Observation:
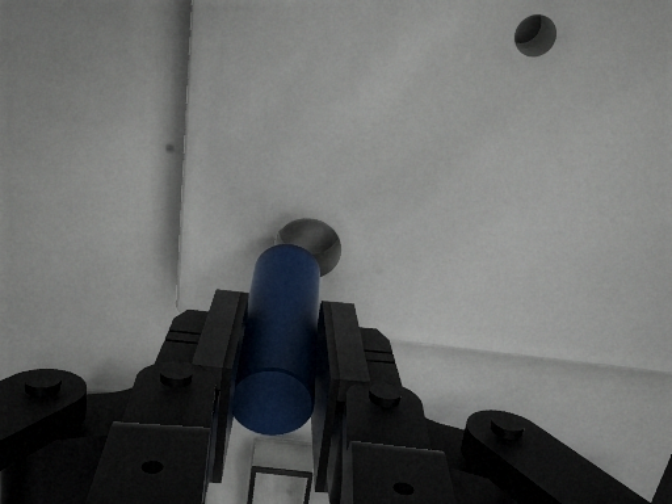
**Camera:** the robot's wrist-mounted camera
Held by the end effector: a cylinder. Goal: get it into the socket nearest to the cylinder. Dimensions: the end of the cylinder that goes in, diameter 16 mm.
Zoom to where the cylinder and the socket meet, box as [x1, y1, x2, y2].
[180, 150, 460, 430]
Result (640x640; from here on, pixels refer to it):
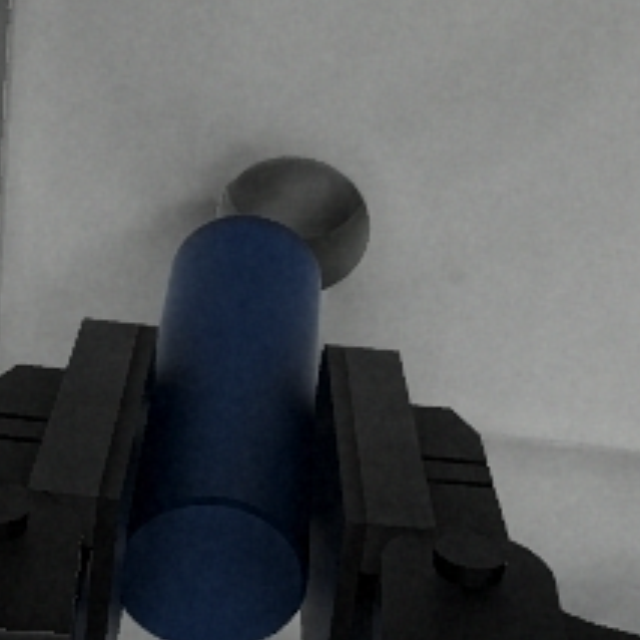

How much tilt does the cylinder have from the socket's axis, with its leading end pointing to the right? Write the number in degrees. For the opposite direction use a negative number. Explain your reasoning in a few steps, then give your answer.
Leading end at x=245, y=279
30 mm back along its center line: x=227, y=440
If it were straight, that would be at x=226, y=435
The difference has a component of 1.6 px to the right
At about 11.02 px/mm, that's 1.6 / 11.02 = 0.1 mm
Its rear end leans asin(0.1 / 30) = 0° that way
=> 0

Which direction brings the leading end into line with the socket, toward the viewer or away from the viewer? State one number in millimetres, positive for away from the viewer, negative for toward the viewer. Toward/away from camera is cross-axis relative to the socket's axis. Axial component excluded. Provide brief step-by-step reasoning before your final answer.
Leading end at x=245, y=279, socket at x=292, y=227
Gap along the axis ≈ 8.4 mm
Pushed straight in, it lands at x=250, y=243
Its miss has a component of 20.1 px away from the viewer
Scale that way ≈ 8.09 px/mm
Offset = 20.1 / 8.09 = 2.5 mm
=> -2.5

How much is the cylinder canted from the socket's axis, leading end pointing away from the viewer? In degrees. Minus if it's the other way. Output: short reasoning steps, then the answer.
Leading end at x=245, y=279
30 mm back along its center line: x=227, y=440
If it were straight, that would be at x=226, y=435
The difference has a component of 5.6 px away from the viewer
At about 9.2 px/mm, that's 5.6 / 9.2 = 0.6 mm
Its rear end leans asin(0.6 / 30) = 1° that way, so its leading end points toward the viewer
=> -1
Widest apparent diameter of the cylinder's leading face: 151 px
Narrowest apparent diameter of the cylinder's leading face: 130 px
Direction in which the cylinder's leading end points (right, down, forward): [0.00, -0.47, 0.88]
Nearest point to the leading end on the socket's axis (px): x=289, y=263
